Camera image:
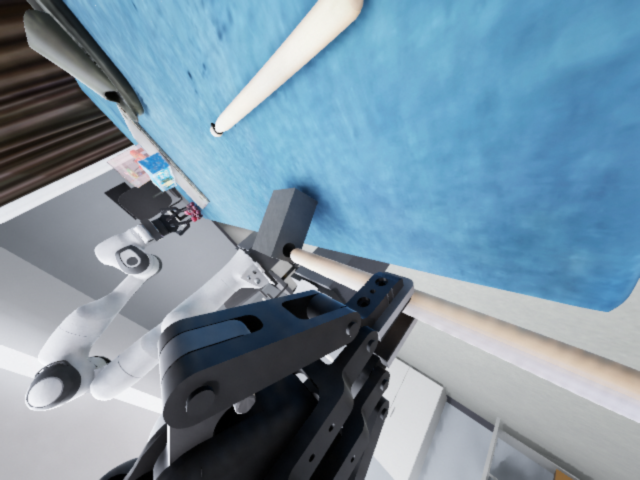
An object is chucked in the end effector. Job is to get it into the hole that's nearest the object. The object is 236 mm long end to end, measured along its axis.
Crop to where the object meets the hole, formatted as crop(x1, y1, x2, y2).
crop(260, 210, 360, 310)
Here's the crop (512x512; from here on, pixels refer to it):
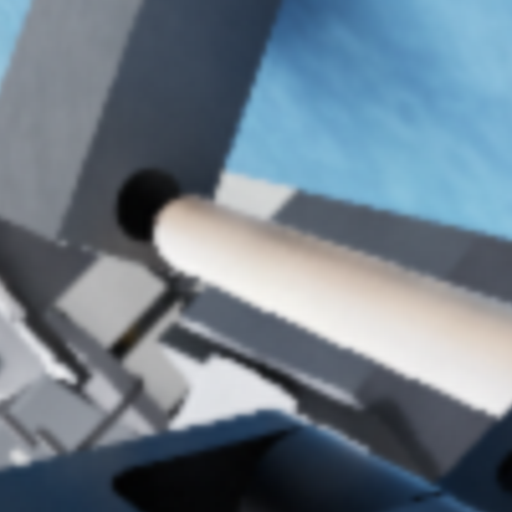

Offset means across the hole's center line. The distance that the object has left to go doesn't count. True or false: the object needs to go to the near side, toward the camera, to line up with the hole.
True

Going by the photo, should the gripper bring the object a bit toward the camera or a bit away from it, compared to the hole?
A bit toward the camera, 4.6 mm.

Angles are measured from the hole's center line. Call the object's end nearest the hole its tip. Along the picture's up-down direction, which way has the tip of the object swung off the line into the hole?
Upward

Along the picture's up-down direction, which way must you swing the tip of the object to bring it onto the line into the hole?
Downward
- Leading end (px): (177,226)
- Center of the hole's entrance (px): (149,205)
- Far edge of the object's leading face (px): (200,234)
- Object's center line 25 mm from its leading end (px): (249,256)
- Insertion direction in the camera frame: [-0.64, -0.13, 0.76]
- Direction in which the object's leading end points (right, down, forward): [-0.63, -0.16, 0.76]
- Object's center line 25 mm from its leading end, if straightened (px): (250,252)
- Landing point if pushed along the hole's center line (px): (163,222)
